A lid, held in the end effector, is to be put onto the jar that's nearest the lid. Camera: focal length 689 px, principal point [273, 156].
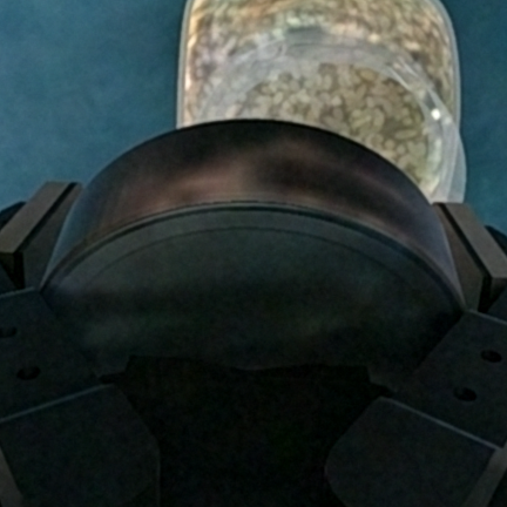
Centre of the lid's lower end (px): [254, 281]
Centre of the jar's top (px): [326, 187]
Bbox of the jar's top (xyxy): [186, 47, 465, 308]
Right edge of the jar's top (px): [466, 169]
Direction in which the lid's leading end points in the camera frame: [0.01, -0.55, 0.83]
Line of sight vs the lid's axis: 44 degrees
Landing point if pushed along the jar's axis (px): [254, 202]
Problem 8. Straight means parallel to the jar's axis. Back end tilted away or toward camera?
away
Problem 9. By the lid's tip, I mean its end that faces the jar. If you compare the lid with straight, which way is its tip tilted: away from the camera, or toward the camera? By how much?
Toward the camera, 14 degrees
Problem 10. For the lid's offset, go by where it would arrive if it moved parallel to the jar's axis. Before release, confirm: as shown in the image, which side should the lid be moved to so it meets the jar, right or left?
Right
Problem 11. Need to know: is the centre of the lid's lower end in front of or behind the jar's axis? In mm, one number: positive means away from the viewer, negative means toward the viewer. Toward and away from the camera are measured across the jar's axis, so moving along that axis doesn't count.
1.5
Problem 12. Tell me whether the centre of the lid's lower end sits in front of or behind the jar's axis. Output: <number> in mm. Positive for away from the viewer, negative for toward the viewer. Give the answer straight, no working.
1.5
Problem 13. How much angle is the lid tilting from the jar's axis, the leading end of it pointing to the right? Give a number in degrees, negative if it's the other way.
4
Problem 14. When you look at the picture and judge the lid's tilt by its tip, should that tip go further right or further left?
The tip should go further left.
